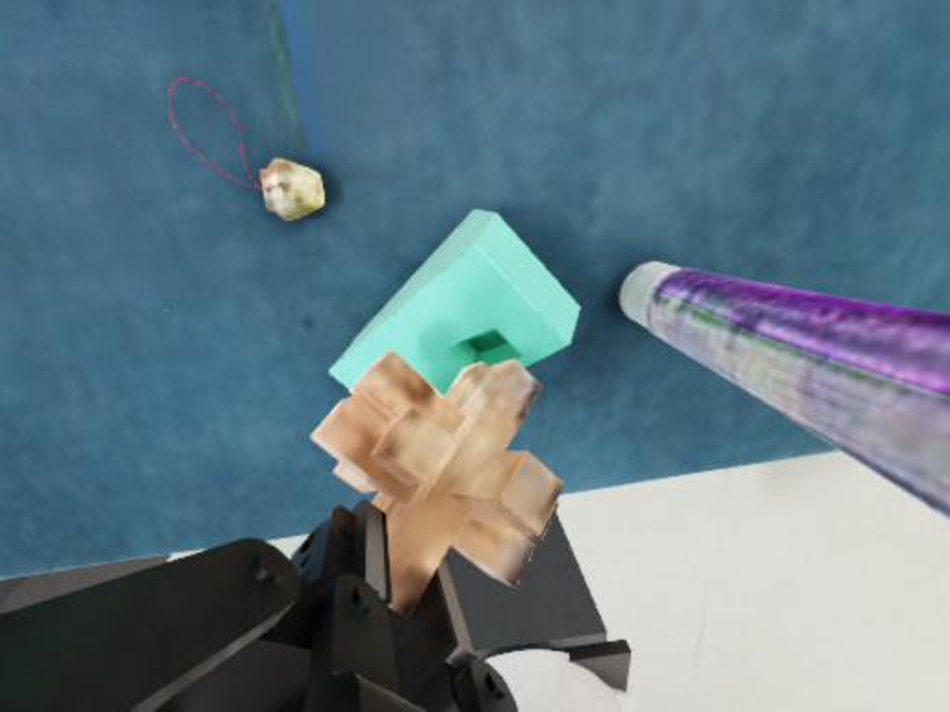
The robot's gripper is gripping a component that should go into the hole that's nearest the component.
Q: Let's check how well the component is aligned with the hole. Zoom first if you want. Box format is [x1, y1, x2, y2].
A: [280, 240, 640, 600]
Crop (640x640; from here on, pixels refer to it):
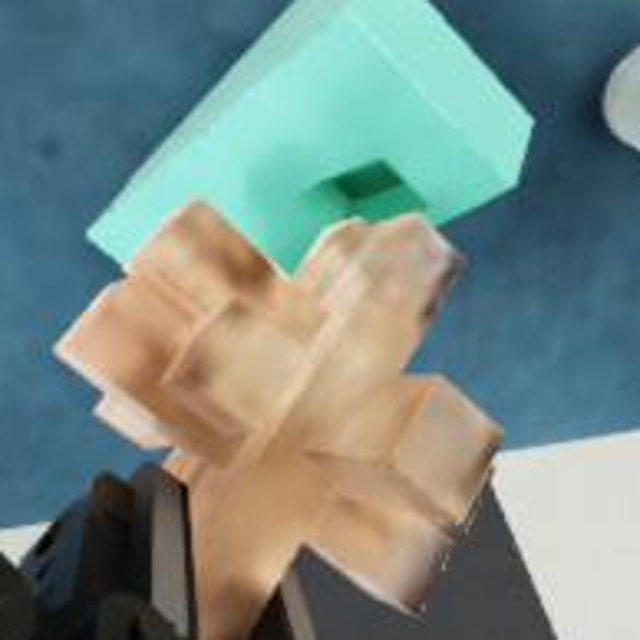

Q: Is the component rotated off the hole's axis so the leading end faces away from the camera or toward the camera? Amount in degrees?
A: 15° toward

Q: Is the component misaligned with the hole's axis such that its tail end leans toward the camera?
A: no

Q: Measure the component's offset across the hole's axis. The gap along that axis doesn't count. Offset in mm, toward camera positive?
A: 5.4 mm

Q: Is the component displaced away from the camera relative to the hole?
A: No

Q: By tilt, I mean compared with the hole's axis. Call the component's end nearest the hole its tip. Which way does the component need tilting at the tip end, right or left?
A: Left

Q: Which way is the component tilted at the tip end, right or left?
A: Right

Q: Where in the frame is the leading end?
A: (392, 240)

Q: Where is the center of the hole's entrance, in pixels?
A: (353, 206)

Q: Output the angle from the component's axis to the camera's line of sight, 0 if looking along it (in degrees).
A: 62

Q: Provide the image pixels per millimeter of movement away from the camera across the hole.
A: 3.4

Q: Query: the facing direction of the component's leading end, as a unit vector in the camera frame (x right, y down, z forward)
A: [0.50, -0.72, 0.48]

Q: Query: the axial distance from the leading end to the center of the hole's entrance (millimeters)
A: 9.1

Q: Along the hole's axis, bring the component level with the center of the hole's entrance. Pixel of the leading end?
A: (405, 210)
